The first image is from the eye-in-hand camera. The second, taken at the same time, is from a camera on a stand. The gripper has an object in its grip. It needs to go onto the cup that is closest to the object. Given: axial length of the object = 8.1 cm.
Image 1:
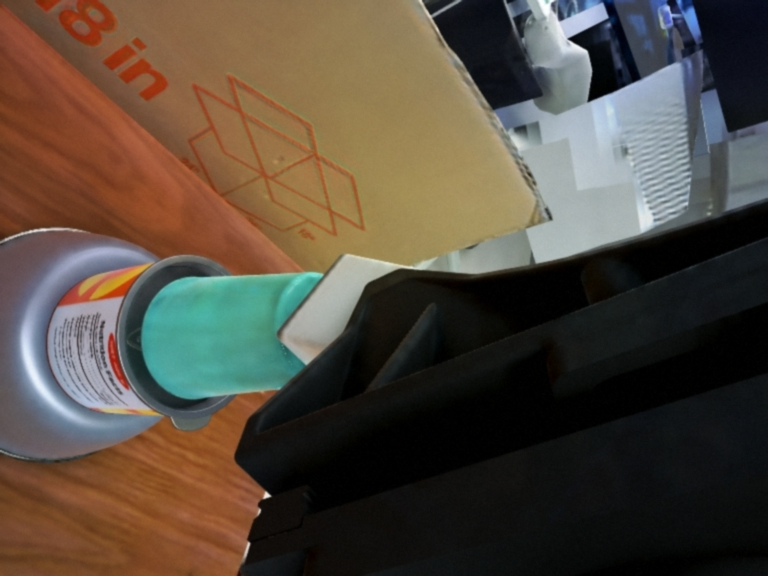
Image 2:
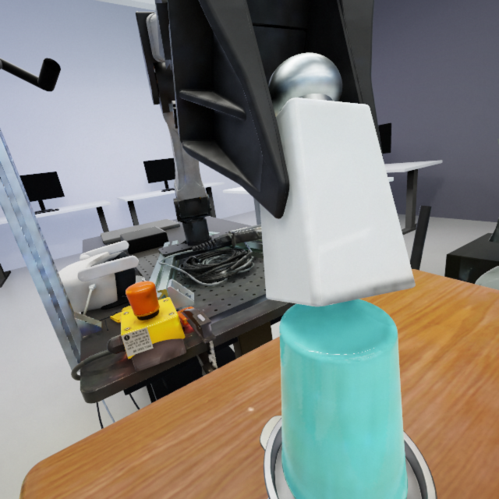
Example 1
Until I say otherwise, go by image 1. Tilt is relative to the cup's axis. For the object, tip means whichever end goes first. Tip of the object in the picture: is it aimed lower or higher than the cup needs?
higher
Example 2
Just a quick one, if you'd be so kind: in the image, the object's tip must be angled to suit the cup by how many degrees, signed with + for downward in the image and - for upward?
+9.9°
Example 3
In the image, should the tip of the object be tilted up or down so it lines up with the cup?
down
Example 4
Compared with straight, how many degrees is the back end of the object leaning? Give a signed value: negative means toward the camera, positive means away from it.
-19.2°
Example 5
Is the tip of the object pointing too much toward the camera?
No
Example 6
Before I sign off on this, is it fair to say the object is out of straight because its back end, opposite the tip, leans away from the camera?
No
